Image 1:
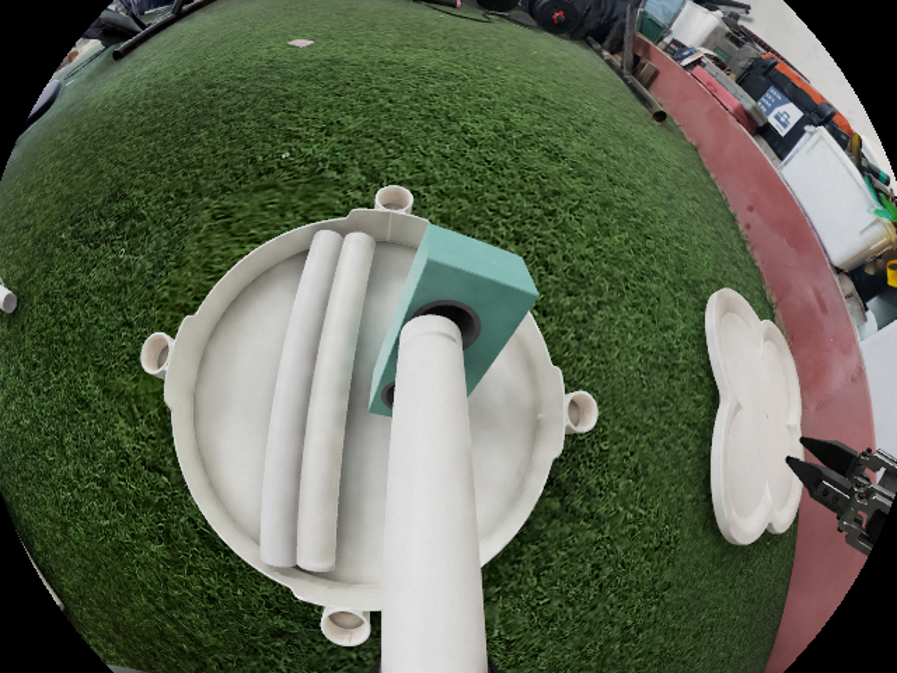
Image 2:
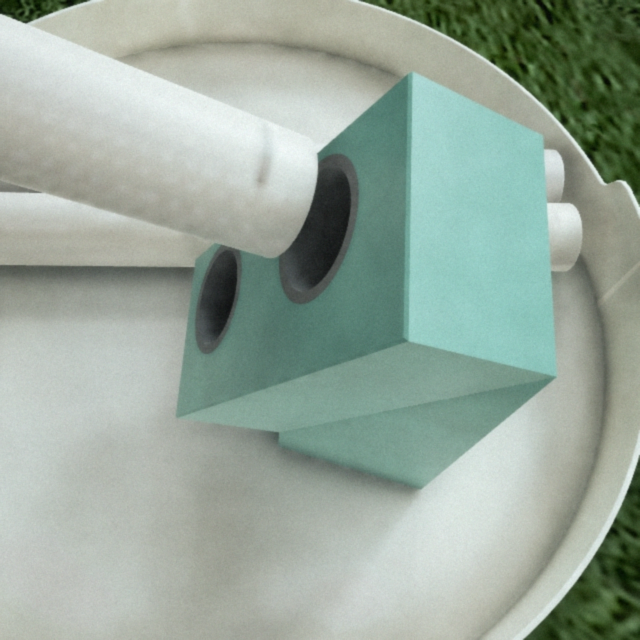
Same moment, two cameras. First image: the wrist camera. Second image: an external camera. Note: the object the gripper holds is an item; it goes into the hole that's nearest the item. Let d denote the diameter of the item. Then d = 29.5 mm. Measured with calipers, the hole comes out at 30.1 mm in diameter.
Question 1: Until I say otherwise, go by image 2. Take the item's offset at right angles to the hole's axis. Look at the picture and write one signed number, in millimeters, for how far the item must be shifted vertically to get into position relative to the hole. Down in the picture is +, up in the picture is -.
+4.8 mm
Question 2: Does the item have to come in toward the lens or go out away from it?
in
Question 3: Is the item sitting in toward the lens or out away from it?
out
